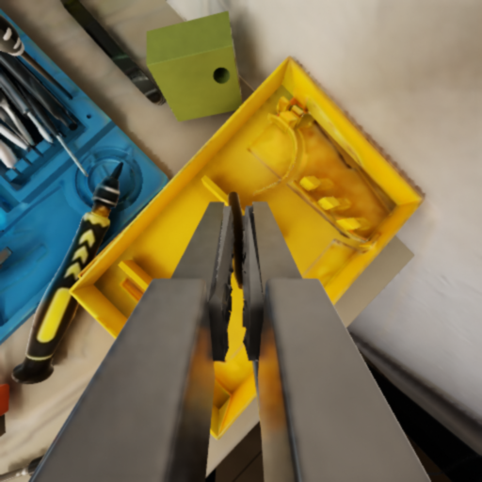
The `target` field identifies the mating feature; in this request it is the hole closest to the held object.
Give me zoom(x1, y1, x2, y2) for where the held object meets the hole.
zoom(100, 0, 390, 290)
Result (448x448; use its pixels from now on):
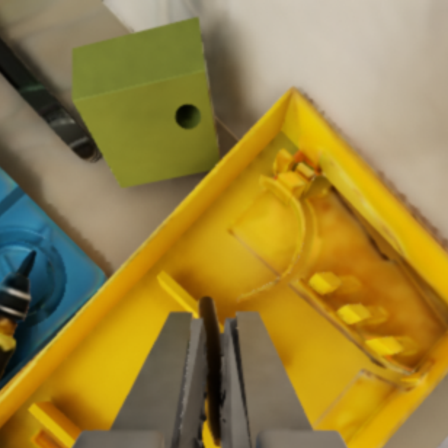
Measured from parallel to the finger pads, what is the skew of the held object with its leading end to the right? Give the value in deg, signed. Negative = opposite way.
-6.4
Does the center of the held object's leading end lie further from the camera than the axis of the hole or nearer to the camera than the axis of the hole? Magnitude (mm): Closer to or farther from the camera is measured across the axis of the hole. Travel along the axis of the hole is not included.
nearer, 3 mm
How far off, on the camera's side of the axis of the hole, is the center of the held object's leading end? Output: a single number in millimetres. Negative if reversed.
3
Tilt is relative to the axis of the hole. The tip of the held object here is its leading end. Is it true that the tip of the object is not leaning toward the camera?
Yes
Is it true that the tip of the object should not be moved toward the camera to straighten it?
No
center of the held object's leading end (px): [205, 302]
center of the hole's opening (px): [188, 117]
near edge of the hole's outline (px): [186, 104]
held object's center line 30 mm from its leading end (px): [217, 390]
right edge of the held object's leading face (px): [214, 301]
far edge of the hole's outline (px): [189, 129]
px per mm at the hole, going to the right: 3.1
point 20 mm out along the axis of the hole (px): [193, 167]
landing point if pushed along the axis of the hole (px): [186, 108]
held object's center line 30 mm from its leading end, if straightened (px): [216, 413]
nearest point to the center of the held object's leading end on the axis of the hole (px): [207, 306]
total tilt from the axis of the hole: 26.1°
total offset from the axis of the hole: 3 mm
